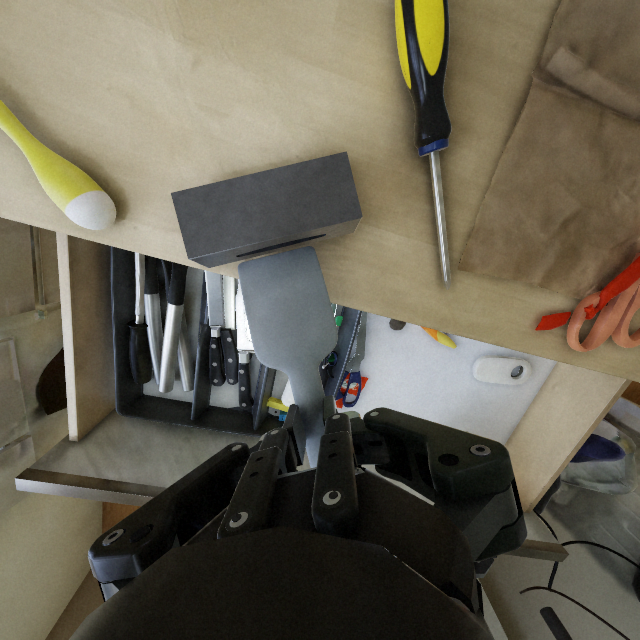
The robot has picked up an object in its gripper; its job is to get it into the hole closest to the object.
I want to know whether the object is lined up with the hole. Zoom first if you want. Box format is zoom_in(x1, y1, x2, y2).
zoom_in(120, 190, 460, 530)
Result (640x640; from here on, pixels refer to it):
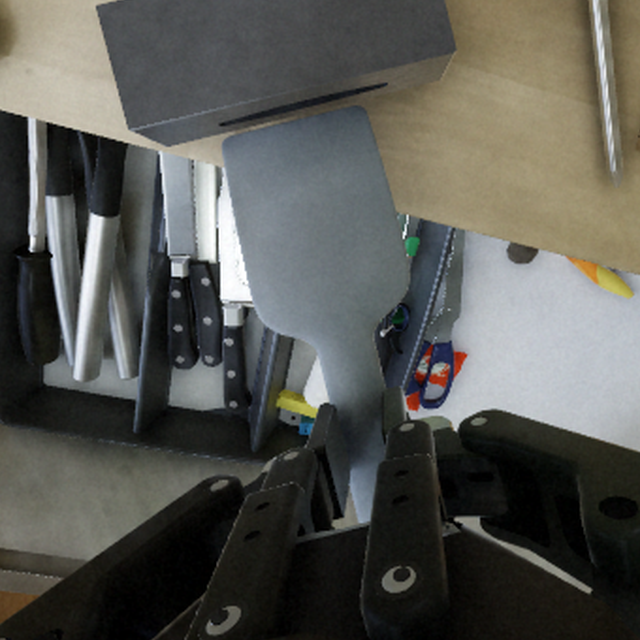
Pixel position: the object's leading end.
(291, 120)
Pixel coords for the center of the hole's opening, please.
(303, 104)
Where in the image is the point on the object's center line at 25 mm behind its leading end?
(308, 186)
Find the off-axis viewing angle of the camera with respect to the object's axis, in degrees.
69
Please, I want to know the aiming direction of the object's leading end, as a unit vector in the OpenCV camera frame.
[-0.25, -0.97, 0.07]
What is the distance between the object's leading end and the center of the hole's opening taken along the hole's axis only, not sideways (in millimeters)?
2.7
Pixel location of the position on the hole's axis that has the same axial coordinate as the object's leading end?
(305, 112)
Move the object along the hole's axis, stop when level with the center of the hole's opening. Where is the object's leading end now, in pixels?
(289, 113)
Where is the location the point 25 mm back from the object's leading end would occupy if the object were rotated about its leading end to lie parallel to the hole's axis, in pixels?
(308, 187)
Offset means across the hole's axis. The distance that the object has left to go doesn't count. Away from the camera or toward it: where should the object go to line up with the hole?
Toward it
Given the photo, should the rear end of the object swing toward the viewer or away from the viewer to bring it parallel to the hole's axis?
Away
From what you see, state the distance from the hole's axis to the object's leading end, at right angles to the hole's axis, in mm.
8.8
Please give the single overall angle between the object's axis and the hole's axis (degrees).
6
